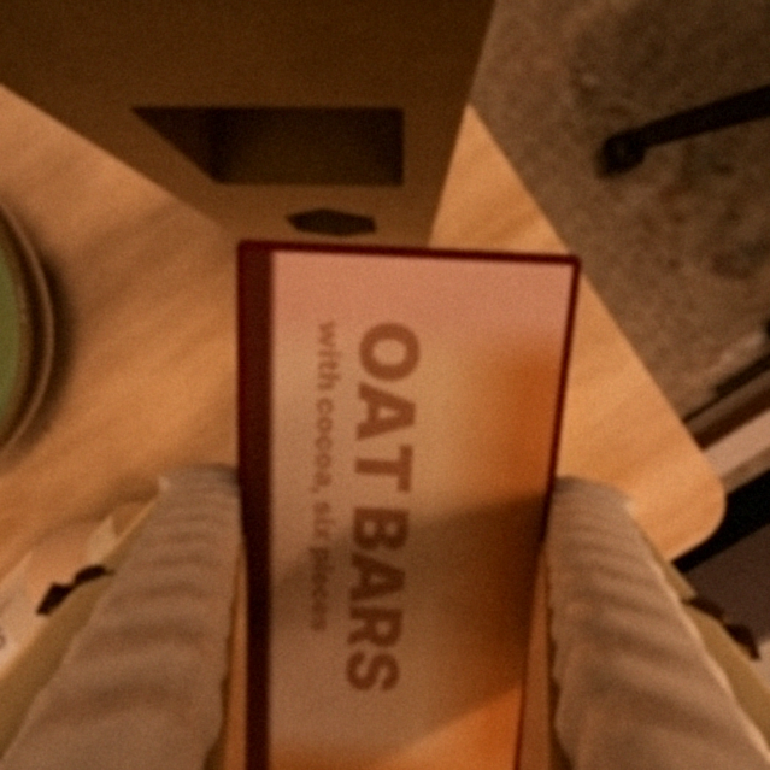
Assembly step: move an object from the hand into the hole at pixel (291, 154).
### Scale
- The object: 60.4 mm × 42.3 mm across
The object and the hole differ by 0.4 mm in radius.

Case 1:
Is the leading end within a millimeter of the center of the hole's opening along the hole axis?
no
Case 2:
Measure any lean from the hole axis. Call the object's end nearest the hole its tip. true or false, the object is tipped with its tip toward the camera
true
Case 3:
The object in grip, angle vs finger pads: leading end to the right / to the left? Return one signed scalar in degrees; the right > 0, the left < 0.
0
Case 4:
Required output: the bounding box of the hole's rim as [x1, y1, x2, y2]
[125, 106, 404, 186]
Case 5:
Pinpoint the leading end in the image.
(405, 264)
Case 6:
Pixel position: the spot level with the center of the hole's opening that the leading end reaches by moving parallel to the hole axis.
(410, 107)
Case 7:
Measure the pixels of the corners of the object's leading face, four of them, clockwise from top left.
(232, 236), (587, 252), (513, 281), (295, 271)
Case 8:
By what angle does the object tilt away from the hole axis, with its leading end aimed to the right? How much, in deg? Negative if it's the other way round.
1
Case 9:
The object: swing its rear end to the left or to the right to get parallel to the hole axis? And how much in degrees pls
right, 1°
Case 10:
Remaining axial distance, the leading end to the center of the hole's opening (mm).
32.7 mm
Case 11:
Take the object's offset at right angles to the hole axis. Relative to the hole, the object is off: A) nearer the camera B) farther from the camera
A
